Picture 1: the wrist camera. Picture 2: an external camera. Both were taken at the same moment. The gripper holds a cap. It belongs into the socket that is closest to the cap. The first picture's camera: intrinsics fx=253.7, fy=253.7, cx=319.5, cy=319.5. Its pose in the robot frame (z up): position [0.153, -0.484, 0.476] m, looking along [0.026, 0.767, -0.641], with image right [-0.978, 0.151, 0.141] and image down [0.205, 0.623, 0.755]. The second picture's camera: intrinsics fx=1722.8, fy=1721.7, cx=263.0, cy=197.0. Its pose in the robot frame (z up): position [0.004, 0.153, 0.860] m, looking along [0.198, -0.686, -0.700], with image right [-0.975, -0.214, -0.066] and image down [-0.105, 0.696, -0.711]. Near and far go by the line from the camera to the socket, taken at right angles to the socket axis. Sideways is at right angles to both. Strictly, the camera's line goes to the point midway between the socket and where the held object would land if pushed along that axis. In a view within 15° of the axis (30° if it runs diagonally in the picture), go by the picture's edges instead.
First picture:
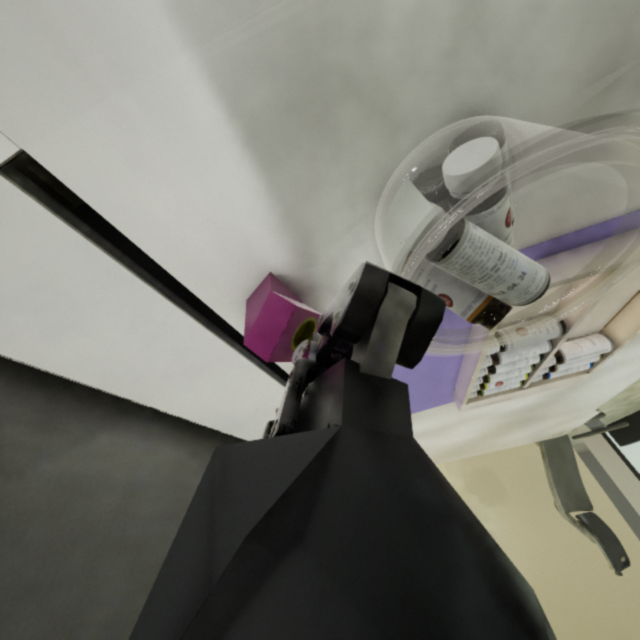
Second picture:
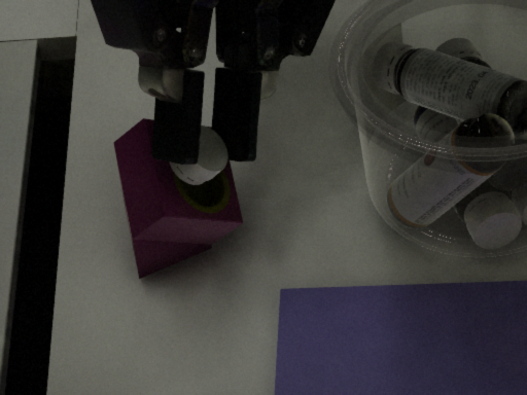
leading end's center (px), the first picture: (301, 352)
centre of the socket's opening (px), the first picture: (304, 334)
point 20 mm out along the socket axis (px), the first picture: (326, 348)
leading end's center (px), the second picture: (188, 162)
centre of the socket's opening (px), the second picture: (202, 181)
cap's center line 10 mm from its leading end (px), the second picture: (202, 151)
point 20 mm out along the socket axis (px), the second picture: (230, 161)
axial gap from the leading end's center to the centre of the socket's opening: 7.0 mm
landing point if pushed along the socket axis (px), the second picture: (178, 169)
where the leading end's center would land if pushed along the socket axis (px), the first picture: (294, 347)

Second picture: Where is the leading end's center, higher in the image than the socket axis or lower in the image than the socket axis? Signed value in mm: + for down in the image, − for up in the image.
-9.7

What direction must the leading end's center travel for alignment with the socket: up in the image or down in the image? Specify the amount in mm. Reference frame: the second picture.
9.7 mm down

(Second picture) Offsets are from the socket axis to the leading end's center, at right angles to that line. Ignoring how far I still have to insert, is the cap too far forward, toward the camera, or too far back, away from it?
It's too far forward.

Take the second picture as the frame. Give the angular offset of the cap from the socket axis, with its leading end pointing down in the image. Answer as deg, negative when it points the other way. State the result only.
0

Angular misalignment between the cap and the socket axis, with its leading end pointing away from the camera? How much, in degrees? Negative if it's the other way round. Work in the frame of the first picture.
1
